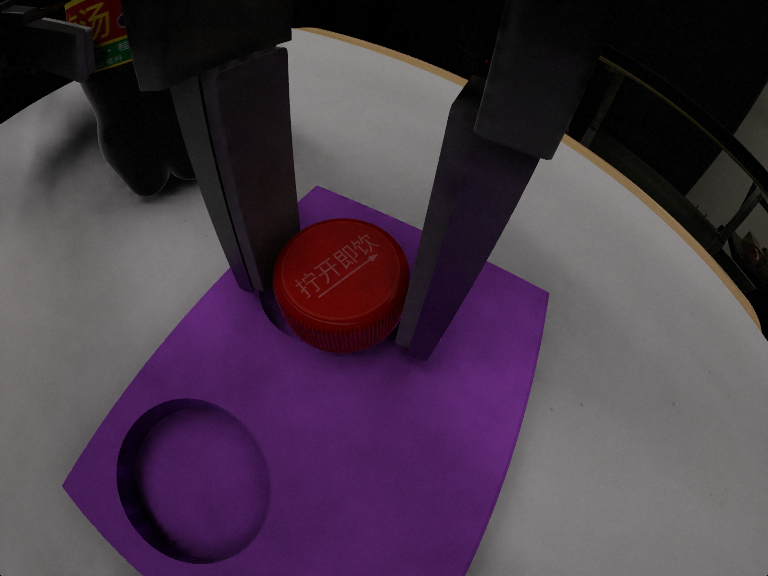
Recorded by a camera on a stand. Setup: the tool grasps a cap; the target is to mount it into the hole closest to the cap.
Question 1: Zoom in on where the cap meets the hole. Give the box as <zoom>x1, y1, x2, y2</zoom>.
<zoom>140, 230, 430, 520</zoom>
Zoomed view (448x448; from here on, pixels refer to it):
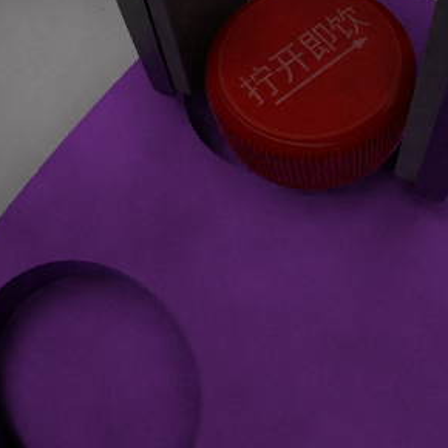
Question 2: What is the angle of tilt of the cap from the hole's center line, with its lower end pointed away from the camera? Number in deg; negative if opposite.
5
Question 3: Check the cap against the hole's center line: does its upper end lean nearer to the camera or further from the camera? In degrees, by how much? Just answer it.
Nearer, 5 degrees
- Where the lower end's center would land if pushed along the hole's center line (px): (313, 108)
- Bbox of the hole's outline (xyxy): [184, 4, 395, 178]
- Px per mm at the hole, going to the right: 6.1
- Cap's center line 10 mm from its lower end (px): (309, 65)
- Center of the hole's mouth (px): (290, 81)
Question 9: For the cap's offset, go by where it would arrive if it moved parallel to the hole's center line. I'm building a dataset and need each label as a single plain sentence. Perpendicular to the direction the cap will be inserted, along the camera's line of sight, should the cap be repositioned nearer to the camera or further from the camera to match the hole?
It should be repositioned further from the camera.
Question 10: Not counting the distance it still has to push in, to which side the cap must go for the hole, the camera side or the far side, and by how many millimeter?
To the far side, 5 mm.
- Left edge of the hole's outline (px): (184, 75)
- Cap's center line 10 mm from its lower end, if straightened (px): (317, 60)
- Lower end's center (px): (313, 101)
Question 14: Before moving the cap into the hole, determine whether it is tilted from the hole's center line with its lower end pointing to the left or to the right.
Right
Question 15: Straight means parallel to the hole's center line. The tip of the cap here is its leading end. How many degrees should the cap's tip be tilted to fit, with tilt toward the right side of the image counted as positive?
-6°
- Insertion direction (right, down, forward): [-0.15, 0.58, 0.80]
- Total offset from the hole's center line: 6 mm
